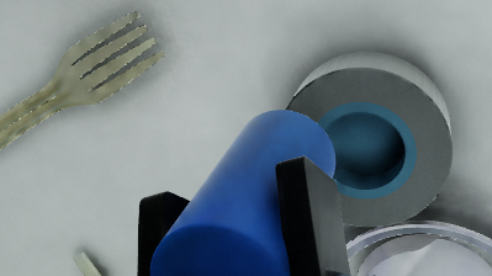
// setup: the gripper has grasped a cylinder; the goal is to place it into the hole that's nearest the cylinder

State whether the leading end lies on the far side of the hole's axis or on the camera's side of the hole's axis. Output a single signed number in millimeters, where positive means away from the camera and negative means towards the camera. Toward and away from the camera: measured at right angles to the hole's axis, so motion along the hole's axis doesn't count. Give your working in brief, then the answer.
Leading end at (285, 156), hole at (361, 151)
Gap along the axis ≈ 39.4 mm
Pushed straight in, it lands at (310, 109)
Its miss has a component of 21.6 px towards the camera
Scale that way ≈ 2.56 px/mm
Offset = 21.6 / 2.56 = 8.4 mm
So: -8.4

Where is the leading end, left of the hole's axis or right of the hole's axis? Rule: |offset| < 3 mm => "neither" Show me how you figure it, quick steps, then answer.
Leading end at (285, 156), hole at (361, 151)
Gap along the axis ≈ 39.4 mm
Pushed straight in, it lands at (310, 109)
Its miss has a component of 63.1 px left
Scale that way ≈ 2.81 px/mm
Offset = 63.1 / 2.81 = 22.5 mm
So: Left
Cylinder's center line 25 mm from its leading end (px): (262, 199)
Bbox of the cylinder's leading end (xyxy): [236, 109, 335, 201]
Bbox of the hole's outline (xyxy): [319, 112, 405, 189]
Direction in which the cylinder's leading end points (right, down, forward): [0.22, -0.34, 0.91]
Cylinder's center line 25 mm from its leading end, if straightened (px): (263, 198)
